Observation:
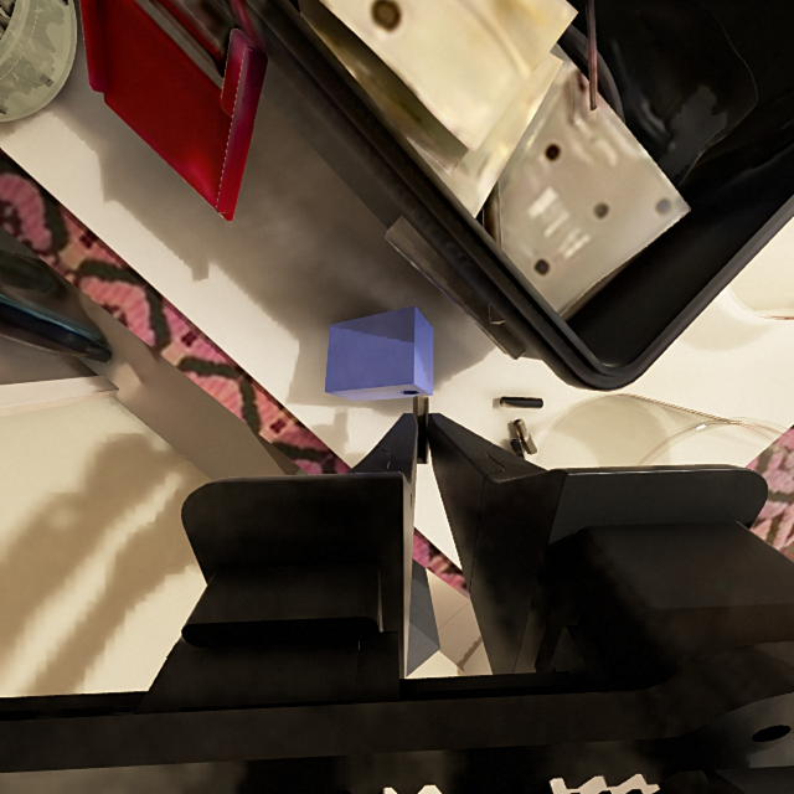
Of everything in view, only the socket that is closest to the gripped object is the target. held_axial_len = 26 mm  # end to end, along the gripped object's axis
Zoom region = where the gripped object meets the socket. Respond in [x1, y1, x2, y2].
[360, 360, 490, 490]
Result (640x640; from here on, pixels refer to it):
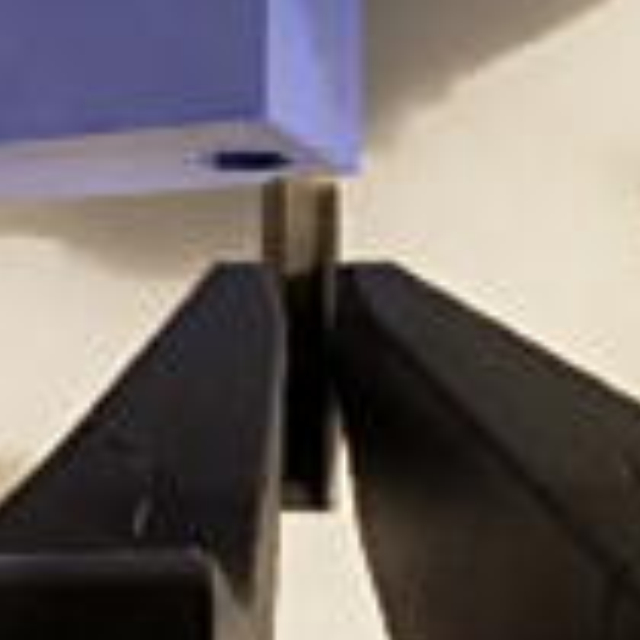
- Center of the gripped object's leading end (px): [300, 181]
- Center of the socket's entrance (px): [244, 161]
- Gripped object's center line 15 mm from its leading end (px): [300, 368]
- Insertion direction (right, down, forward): [0.03, -0.98, 0.21]
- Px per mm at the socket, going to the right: 11.9
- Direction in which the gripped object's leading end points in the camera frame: [0.02, -0.98, 0.18]
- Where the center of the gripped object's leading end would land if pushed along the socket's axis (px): [300, 149]

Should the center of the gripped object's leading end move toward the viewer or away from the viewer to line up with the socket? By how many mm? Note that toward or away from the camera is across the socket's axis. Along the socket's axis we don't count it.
Can't tell exactly from this view: probably between 2 mm toward and 8 mm away. I'd look again from closer, or from another side.

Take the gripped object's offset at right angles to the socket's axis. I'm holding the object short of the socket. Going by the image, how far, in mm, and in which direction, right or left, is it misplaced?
5 mm, right

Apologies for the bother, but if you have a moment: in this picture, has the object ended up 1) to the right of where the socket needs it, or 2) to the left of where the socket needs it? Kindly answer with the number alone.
1
